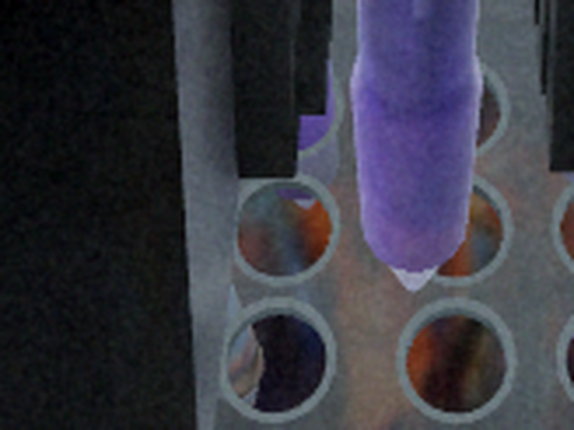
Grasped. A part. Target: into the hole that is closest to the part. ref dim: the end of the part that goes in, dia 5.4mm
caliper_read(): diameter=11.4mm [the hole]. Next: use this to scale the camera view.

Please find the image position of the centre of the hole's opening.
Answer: (456,359)
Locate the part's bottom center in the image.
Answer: (413,285)
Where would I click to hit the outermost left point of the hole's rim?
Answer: (405,359)
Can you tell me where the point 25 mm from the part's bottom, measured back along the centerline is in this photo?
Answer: (415,178)
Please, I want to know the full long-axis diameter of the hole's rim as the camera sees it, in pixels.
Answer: 106
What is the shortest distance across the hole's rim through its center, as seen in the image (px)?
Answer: 101
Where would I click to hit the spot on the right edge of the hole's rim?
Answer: (507,359)
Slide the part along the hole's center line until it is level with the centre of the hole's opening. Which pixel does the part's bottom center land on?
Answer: (415,352)
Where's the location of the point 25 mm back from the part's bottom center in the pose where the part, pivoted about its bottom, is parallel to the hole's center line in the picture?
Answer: (411,199)
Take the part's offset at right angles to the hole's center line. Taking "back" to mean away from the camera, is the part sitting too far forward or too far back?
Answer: too far back
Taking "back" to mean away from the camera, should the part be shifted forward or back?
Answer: forward
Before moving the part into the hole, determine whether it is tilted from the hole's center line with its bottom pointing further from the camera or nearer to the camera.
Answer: nearer
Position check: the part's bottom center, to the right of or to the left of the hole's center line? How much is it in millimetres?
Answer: 4.7 mm left
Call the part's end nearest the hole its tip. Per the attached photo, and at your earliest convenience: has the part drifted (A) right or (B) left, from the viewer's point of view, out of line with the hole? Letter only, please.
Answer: B
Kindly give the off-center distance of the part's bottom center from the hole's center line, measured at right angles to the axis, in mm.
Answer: 4.7
